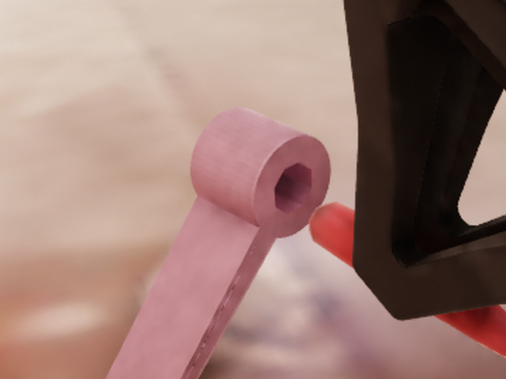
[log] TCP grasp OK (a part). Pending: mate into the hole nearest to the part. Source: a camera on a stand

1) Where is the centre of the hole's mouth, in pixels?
(293, 187)

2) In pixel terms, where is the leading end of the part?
(313, 214)

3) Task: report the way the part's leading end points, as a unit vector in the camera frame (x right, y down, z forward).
[-0.72, -0.51, 0.48]

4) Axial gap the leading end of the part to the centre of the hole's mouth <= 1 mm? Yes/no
No

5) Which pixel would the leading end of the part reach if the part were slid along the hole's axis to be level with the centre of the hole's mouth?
(295, 204)

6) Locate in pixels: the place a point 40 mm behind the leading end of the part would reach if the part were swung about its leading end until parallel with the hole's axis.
(475, 293)

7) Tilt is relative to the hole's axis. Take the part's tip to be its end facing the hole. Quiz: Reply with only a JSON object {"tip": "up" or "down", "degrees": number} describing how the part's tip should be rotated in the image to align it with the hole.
{"tip": "down", "degrees": 5}

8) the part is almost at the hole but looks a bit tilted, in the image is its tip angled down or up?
its tip is angled up.

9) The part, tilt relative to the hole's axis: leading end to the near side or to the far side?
Near side

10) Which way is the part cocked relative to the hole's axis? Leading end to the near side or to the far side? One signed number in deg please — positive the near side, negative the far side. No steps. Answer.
6

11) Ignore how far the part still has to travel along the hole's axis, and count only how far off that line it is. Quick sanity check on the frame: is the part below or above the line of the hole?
Below

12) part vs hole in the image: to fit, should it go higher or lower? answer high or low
high

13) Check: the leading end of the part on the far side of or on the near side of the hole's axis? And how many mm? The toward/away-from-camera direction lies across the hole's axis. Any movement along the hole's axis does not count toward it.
Far side, 3 mm

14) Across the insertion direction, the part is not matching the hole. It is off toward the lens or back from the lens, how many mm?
Back from the lens, 3 mm.
